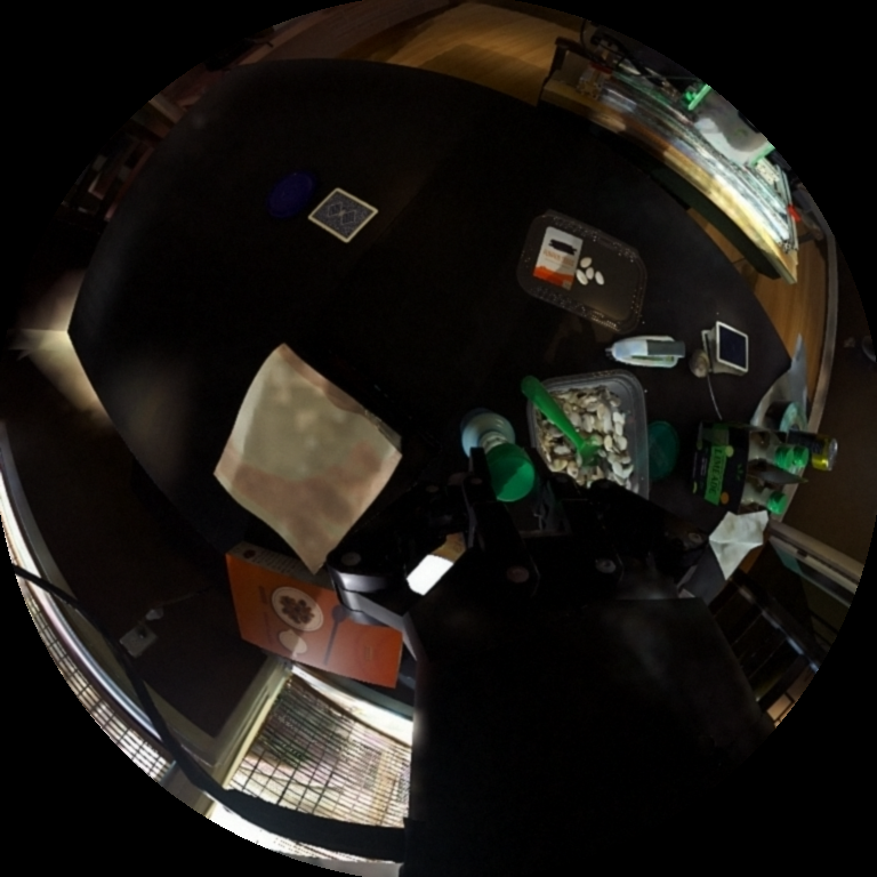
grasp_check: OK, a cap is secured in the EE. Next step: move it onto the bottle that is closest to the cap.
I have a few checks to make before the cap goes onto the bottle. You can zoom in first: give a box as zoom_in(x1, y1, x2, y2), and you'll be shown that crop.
zoom_in(460, 400, 580, 520)
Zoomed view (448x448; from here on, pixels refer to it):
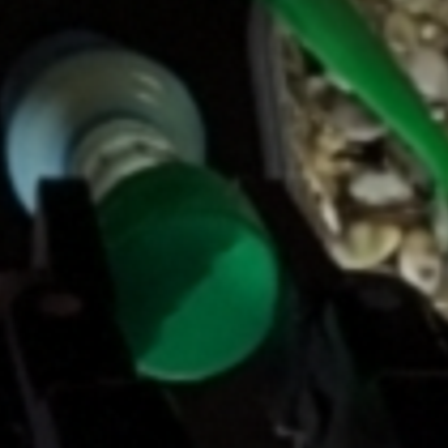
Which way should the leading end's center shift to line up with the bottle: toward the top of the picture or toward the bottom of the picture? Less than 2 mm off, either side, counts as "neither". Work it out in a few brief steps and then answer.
Leading end at [168, 244], bottle at [145, 206]
Gap along the axis ≈ 44.9 mm
Pushed straight on, it lands at [129, 186]
Its miss has a component of 20.0 px toward the top of the picture
Scale that way ≈ 5.4 px/mm
Offset = 20.0 / 5.4 = 3.7 mm
=> down
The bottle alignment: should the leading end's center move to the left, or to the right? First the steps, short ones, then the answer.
Leading end at [168, 244], bottle at [145, 206]
Gap along the axis ≈ 44.9 mm
Pushed straight on, it lands at [129, 186]
Its miss has a component of 16.7 px to the left
Scale that way ≈ 5.42 px/mm
Offset = 16.7 / 5.42 = 3.1 mm
=> right
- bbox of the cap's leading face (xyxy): [82, 161, 252, 322]
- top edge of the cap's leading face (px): [174, 160]
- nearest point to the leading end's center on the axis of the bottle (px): [187, 269]
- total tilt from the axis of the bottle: 9°
